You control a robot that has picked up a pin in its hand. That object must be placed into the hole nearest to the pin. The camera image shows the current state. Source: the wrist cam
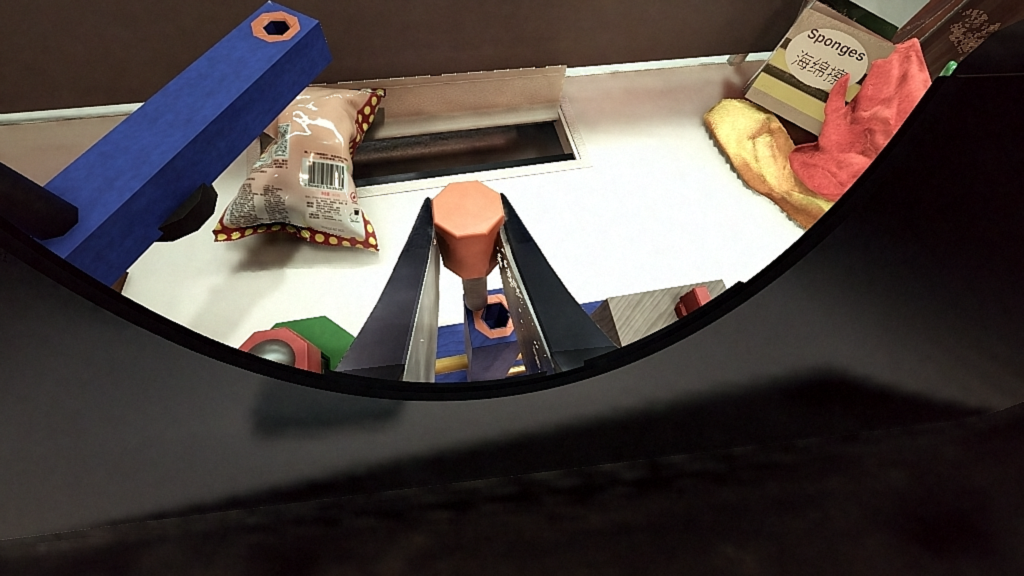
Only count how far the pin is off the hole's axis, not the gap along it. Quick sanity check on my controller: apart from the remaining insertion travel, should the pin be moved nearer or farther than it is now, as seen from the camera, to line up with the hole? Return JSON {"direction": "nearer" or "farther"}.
{"direction": "nearer"}
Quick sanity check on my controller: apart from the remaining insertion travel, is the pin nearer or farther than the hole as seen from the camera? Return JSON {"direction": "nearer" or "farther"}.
{"direction": "farther"}
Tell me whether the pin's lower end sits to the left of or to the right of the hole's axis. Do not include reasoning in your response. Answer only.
Left
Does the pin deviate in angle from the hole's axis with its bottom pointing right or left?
Right
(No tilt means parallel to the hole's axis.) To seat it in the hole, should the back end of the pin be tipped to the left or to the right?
right
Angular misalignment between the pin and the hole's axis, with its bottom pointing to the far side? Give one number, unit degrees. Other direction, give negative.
-3.7
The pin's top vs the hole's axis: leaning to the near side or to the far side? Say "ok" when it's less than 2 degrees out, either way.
Far side
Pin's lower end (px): [476, 305]
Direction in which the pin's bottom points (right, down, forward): [-0.05, 0.44, 0.90]
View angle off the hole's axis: 18.2 degrees
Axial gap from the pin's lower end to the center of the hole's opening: 0.7 mm
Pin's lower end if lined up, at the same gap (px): [496, 315]
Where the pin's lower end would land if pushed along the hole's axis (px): [476, 305]
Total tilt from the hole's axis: 5.5 degrees
